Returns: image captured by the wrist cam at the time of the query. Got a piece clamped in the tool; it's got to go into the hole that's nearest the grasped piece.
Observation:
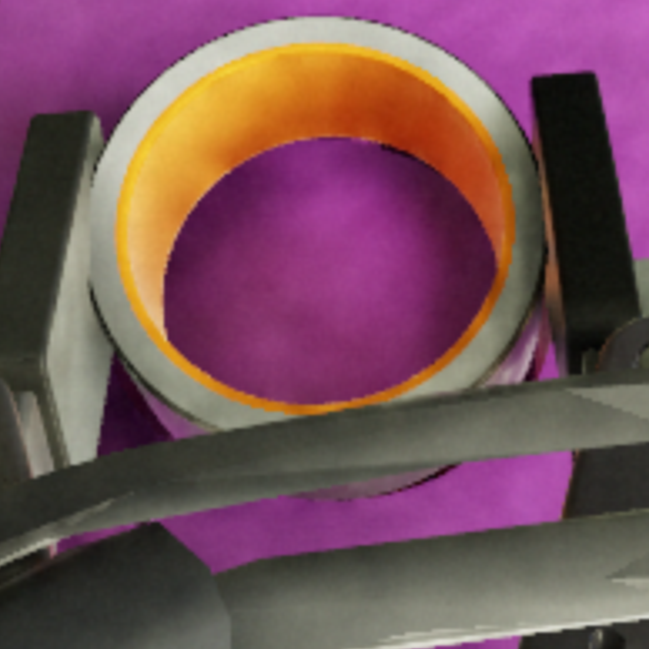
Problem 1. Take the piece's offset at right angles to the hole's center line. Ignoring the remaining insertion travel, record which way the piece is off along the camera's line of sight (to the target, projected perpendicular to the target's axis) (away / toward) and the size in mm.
Toward, 3 mm
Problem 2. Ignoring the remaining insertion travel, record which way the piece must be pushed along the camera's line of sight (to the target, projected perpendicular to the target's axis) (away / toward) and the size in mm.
Away, 3 mm
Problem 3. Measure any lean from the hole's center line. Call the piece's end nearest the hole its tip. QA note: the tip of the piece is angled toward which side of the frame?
Right
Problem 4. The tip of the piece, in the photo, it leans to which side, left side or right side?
right
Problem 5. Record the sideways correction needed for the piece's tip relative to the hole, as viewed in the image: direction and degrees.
Left, 5°
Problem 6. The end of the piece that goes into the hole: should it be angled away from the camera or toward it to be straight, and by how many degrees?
Toward the camera, 7°
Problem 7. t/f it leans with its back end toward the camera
true
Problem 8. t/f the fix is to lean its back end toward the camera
false
